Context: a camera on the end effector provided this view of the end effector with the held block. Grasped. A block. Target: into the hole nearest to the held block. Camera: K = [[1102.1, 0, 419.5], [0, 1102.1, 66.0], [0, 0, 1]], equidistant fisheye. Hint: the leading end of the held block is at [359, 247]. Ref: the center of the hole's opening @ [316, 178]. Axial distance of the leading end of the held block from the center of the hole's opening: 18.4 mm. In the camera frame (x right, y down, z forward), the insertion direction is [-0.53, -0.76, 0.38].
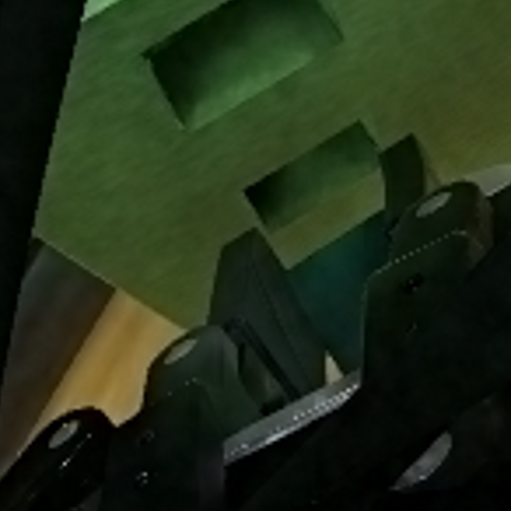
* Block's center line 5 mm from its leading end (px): [374, 271]
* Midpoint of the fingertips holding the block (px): [354, 239]
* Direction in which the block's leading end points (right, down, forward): [-0.53, -0.76, 0.37]
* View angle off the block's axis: 74 degrees
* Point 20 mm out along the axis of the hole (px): [371, 266]
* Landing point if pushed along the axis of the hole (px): [307, 164]
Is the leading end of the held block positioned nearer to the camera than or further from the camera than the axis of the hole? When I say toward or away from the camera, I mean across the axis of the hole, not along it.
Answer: Nearer
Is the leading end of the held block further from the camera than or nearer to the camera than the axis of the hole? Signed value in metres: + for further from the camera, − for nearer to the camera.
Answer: -0.009
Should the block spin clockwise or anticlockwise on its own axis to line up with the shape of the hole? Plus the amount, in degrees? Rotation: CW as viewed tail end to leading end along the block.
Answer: Clockwise, 4 degrees
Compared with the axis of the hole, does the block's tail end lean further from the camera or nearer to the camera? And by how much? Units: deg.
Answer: Further, 1 degree
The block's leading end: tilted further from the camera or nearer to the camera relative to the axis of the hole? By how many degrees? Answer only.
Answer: Nearer, 1 degree
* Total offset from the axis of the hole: 0.009 m
